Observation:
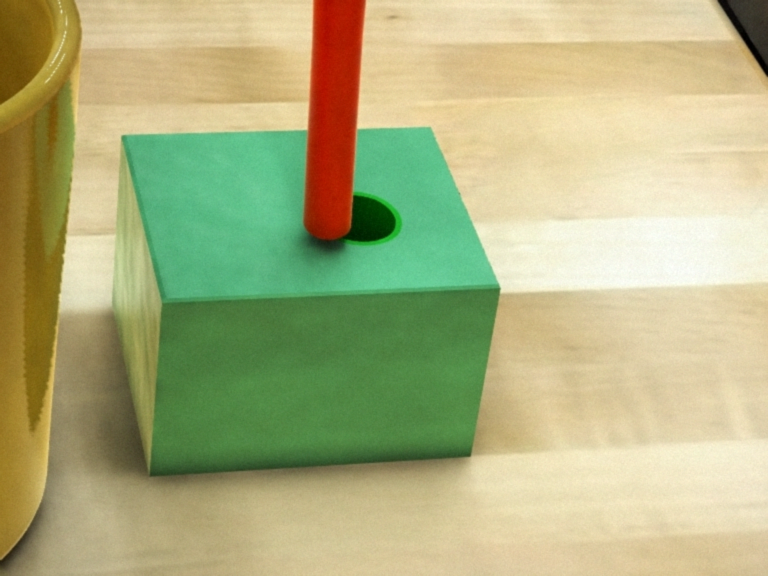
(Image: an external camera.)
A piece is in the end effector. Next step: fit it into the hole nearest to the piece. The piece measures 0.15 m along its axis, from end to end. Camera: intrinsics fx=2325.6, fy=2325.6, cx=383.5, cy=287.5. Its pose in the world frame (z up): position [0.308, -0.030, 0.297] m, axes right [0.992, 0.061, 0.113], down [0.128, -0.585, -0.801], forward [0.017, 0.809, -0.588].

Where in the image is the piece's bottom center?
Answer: x=326, y=222
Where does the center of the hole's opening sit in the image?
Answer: x=357, y=218
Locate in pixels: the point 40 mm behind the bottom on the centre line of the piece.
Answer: x=336, y=53
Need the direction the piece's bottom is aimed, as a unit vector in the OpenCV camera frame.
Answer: [-0.06, 0.74, 0.67]
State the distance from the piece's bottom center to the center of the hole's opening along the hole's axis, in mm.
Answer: 3.4 mm
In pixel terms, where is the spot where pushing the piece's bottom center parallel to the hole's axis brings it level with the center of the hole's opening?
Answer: x=325, y=237
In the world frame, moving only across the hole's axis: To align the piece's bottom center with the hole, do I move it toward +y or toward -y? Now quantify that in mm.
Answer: +y, 7.8 mm
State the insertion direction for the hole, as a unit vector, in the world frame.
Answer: [0.00, 0.00, -1.00]
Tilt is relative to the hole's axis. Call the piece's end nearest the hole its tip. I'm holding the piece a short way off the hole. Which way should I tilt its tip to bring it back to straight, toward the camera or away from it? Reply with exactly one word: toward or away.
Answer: toward
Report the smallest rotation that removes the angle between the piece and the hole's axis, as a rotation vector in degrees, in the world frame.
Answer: [-6, 3, 0]
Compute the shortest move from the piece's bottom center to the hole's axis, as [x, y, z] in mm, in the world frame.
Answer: [5.6, 7.8, 0.0]
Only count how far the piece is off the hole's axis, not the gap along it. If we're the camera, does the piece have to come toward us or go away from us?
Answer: away from us
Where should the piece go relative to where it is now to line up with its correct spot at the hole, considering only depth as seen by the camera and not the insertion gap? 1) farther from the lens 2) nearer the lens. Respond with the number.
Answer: 1
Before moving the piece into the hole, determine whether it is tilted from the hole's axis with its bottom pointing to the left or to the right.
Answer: right
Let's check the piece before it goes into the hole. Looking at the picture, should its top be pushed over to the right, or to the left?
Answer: Right
